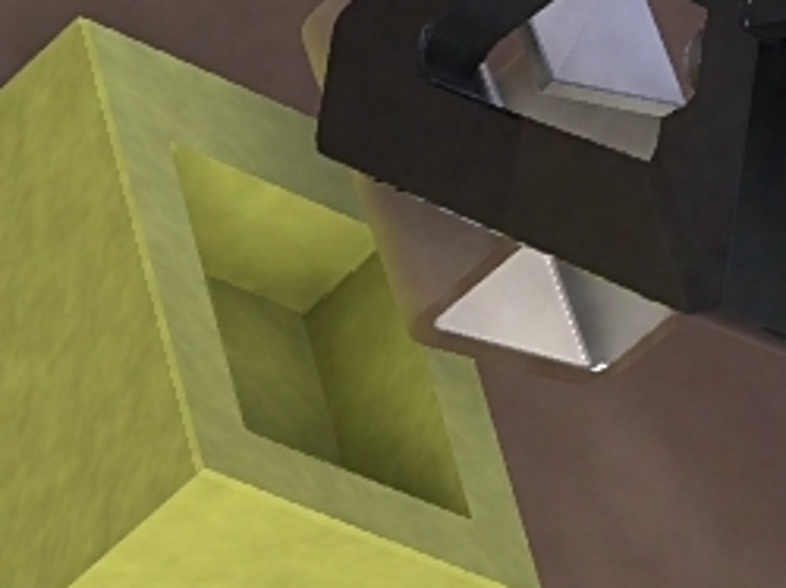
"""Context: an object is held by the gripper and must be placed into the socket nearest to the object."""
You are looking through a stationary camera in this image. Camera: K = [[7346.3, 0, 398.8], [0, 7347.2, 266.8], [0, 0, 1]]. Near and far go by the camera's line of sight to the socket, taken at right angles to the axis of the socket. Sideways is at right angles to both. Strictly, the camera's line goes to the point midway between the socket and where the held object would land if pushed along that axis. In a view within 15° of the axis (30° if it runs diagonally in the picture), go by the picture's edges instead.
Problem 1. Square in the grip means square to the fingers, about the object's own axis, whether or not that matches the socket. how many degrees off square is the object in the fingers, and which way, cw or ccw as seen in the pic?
7° ccw

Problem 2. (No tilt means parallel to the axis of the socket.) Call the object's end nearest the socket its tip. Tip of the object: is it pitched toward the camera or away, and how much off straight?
Away, 2°

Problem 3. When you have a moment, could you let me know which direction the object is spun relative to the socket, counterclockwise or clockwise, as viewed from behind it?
Counterclockwise

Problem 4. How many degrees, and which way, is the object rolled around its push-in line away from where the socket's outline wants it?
8° counterclockwise.
